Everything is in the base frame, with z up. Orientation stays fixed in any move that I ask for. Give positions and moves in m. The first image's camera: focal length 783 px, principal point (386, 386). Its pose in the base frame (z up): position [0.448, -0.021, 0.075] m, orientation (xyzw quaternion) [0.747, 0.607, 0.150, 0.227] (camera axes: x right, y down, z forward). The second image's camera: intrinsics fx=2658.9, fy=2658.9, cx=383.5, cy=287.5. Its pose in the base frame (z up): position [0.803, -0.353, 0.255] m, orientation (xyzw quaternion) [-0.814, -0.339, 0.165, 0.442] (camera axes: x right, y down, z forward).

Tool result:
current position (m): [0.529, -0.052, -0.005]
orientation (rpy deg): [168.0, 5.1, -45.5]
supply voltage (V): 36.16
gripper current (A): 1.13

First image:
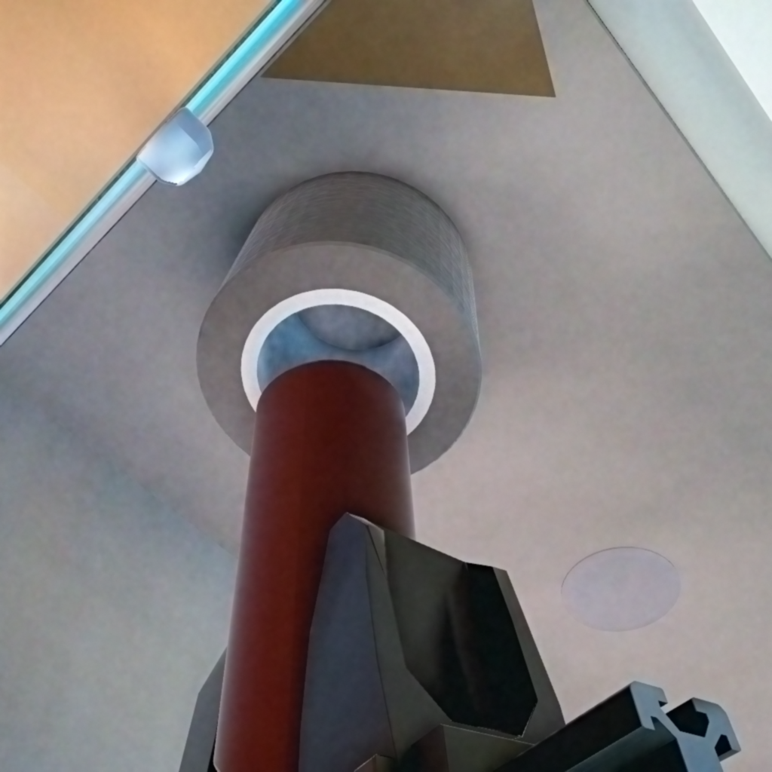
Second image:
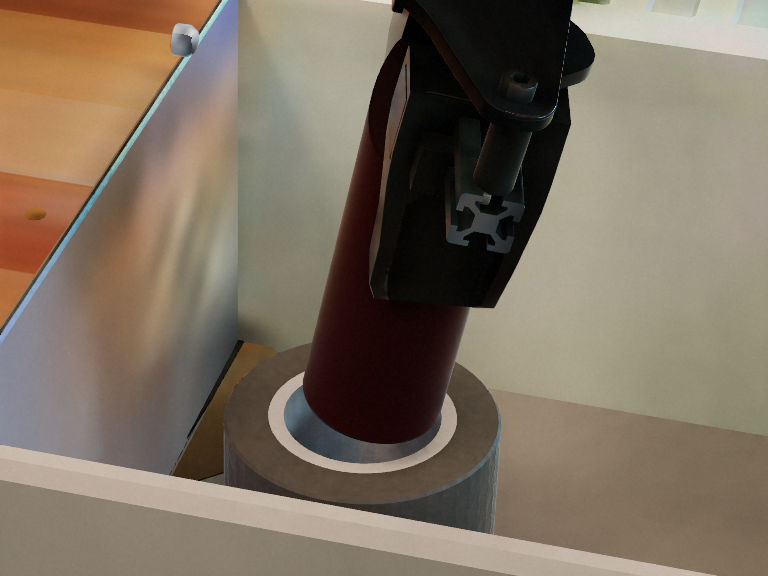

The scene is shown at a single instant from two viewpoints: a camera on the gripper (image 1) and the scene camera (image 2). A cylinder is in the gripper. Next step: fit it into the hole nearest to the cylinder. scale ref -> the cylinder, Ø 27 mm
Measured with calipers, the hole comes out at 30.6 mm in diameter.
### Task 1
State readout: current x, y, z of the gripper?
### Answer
[0.529, -0.052, -0.005]
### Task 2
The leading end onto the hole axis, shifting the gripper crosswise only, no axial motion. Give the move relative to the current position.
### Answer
[-0.004, 0.001, 0.000]
